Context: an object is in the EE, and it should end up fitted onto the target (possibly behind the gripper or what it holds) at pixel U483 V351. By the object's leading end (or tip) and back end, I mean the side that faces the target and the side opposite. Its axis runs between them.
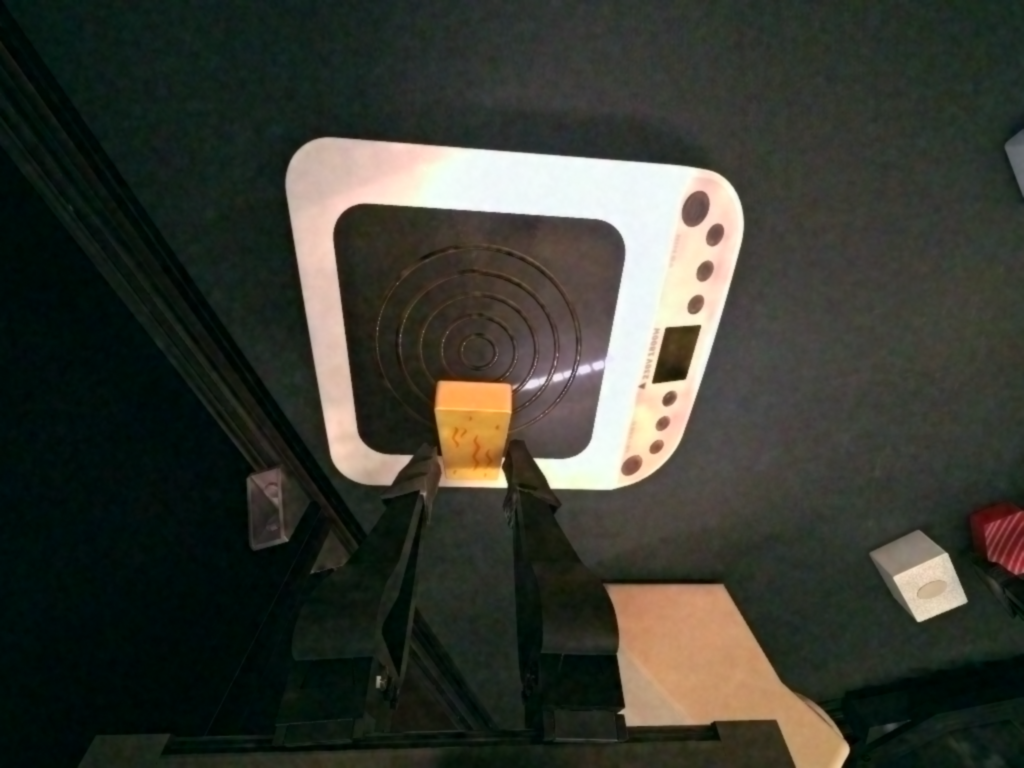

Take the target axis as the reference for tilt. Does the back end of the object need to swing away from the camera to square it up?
No
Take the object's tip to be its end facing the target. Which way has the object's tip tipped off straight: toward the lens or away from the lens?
Toward the lens, by 32°.
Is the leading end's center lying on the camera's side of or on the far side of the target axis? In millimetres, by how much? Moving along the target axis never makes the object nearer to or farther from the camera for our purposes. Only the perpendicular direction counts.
far side, 25 mm
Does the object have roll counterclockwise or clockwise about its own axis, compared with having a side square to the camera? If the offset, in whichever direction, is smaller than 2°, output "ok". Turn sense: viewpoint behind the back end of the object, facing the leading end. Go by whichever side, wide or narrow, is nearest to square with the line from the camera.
ok
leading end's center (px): (473, 426)
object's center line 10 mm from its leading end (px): (472, 448)
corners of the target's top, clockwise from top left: (271, 131), (694, 164), (616, 490), (333, 485)
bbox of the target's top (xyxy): [271, 131, 694, 490]
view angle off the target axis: 23°
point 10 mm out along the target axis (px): (483, 361)
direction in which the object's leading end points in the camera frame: [0.00, -0.86, 0.51]
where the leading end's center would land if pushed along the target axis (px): (475, 401)
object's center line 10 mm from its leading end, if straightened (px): (472, 440)
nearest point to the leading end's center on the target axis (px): (482, 372)
